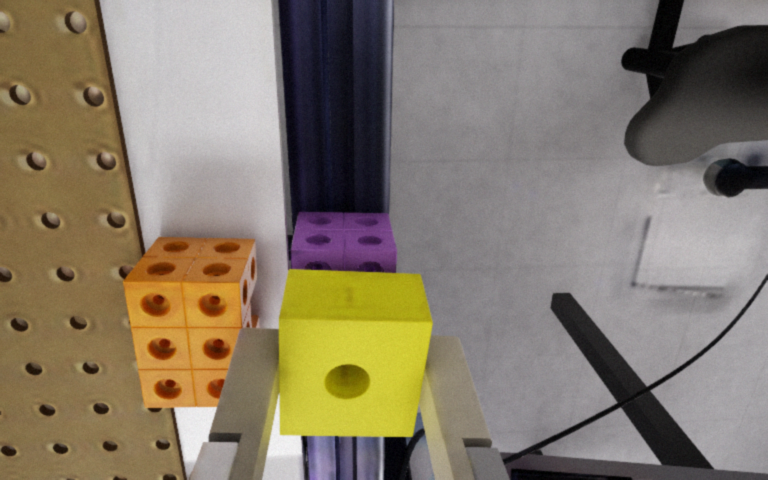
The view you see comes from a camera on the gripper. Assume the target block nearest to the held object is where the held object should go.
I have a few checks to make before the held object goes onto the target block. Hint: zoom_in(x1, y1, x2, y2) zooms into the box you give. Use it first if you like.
zoom_in(240, 210, 480, 450)
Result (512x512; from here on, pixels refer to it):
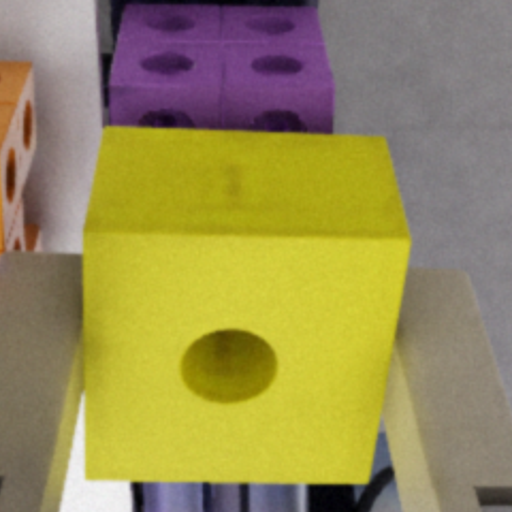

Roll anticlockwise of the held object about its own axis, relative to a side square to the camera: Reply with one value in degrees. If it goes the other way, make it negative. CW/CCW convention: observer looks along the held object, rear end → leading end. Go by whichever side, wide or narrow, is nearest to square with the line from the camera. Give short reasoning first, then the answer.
Across its leading end, its midline runs from (102, 247) to (369, 255)
Square to the camera, that would run from (102, 255) to (369, 248)
So it's rolled about 4° clockwise
So: -4

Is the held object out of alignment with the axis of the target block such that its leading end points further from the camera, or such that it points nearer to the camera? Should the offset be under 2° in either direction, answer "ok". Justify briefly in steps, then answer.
Leading end at (237, 251)
30 mm back along its center line: (239, 367)
If it were straight, that would be at (241, 359)
The difference has a component of 8.2 px further from the camera
At about 5.01 px/mm, that's 8.2 / 5.01 = 1.6 mm
Its rear end leans asin(1.6 / 30) = 3° that way, so its leading end points nearer to the camera
So: nearer

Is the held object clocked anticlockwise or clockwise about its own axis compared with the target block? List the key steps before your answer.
Across its leading end, its midline runs from (102, 247) to (369, 255)
Matched to the target block, that would run from (102, 251) to (369, 251)
So it's rolled about 2° clockwise
So: clockwise

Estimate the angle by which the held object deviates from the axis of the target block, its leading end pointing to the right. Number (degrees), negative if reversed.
1
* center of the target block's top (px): (219, 225)
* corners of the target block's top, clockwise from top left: (105, 83), (337, 85), (319, 349), (113, 352)
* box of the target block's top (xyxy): [105, 83, 337, 352]
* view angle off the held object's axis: 37°
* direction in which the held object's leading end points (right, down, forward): [-0.07, -0.46, 0.88]
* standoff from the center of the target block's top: 8.6 mm
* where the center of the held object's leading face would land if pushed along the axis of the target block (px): (236, 225)
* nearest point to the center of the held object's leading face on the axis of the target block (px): (220, 251)
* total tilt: 3°
